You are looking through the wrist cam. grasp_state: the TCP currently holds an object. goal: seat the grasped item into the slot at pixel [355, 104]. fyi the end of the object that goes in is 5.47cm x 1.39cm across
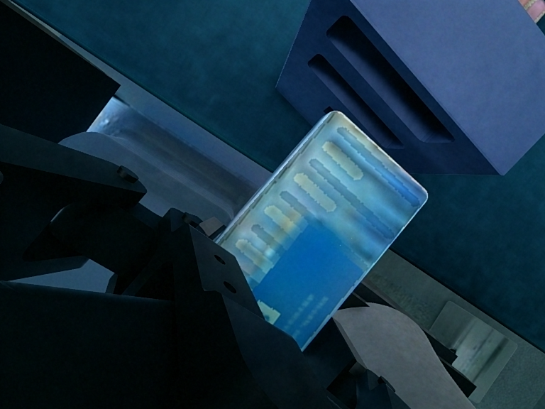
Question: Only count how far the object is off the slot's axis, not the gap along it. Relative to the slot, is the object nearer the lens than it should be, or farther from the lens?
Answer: Nearer

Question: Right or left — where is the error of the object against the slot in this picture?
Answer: Right

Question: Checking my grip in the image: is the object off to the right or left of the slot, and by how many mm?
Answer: Right, 21 mm

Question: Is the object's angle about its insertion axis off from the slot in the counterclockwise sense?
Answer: Yes.

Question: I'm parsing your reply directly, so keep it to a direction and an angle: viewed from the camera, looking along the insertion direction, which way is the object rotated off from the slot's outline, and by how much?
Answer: counterclockwise 6°

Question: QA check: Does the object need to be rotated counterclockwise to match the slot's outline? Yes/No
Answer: No

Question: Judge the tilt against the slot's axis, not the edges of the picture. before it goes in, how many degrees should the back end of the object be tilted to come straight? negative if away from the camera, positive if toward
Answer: -3°

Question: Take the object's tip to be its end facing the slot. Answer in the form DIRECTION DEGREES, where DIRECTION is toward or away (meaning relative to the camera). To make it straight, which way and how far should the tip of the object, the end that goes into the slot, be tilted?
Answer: toward 3

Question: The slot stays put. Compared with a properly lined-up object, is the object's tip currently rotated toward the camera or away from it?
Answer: The tip is rotated 3° away from the camera.

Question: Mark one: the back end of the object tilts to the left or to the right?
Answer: right
